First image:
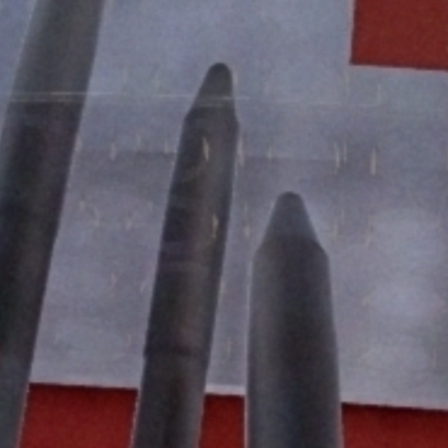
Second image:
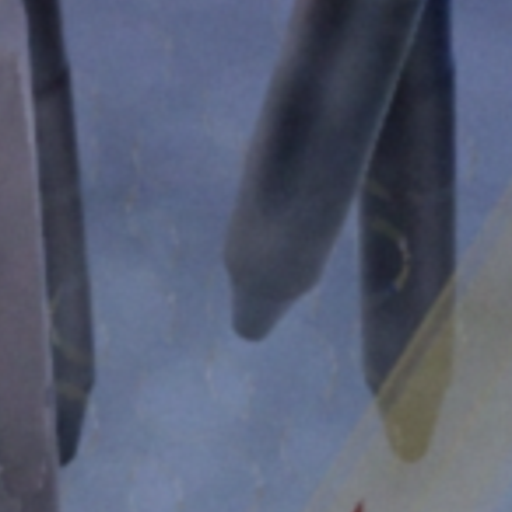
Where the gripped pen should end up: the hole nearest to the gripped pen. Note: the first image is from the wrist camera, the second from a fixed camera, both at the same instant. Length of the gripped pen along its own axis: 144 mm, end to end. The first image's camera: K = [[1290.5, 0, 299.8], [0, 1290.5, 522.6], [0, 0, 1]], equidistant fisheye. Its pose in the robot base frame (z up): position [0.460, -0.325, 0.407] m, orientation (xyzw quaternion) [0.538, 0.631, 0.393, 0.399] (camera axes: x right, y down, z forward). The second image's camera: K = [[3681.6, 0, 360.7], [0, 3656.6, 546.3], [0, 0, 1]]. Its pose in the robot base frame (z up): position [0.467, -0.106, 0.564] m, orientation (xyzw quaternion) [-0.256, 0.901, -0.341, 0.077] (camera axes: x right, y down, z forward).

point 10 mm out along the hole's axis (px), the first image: [282, 224]

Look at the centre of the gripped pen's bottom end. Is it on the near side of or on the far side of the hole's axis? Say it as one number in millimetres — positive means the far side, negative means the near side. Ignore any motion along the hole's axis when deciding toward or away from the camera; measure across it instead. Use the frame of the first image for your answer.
2

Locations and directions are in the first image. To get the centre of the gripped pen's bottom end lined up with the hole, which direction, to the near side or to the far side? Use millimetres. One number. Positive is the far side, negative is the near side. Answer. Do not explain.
-2
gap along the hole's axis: 4 mm
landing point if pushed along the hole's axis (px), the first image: [291, 173]
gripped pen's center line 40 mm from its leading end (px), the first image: [293, 433]

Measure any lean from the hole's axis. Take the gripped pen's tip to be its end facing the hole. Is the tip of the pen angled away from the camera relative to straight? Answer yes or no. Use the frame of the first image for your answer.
yes

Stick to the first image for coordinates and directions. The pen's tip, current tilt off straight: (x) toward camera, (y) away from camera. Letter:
y
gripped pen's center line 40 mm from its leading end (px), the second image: [330, 88]
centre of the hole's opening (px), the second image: [272, 364]
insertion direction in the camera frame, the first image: [0.08, -0.92, 0.37]

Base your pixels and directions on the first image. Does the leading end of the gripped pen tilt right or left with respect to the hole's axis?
left

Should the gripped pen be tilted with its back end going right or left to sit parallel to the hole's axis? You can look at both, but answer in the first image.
left
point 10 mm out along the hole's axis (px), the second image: [274, 293]
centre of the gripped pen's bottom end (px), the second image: [249, 330]
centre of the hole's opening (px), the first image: [288, 162]
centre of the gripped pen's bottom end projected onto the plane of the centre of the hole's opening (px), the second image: [248, 359]
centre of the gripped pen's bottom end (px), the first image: [289, 198]
